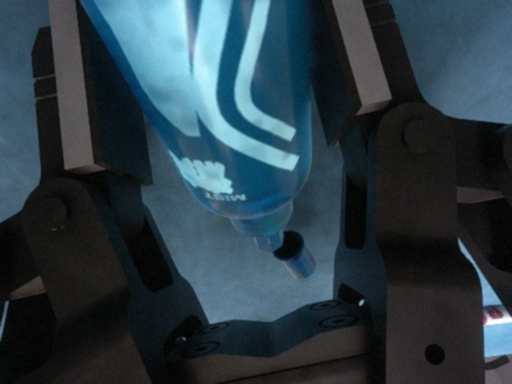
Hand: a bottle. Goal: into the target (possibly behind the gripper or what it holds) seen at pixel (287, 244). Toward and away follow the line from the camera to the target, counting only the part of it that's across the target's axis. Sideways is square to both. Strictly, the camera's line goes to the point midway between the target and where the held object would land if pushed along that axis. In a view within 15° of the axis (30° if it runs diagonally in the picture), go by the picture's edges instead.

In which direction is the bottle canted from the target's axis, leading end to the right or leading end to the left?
Left
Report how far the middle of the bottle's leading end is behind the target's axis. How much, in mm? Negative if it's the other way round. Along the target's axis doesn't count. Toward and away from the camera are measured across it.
-6.1
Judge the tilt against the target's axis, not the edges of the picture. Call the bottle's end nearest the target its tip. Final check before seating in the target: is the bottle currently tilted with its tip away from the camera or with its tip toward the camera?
It is tilted with its tip 10° away from the camera.
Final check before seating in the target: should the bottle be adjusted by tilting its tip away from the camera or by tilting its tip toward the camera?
It should be adjusted by tilting its tip 10° toward the camera.
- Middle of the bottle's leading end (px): [269, 238]
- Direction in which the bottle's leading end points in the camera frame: [0.17, 0.60, 0.78]
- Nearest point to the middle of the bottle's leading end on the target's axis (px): [272, 223]
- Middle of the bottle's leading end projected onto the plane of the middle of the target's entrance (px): [284, 258]
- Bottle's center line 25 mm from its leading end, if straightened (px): [245, 208]
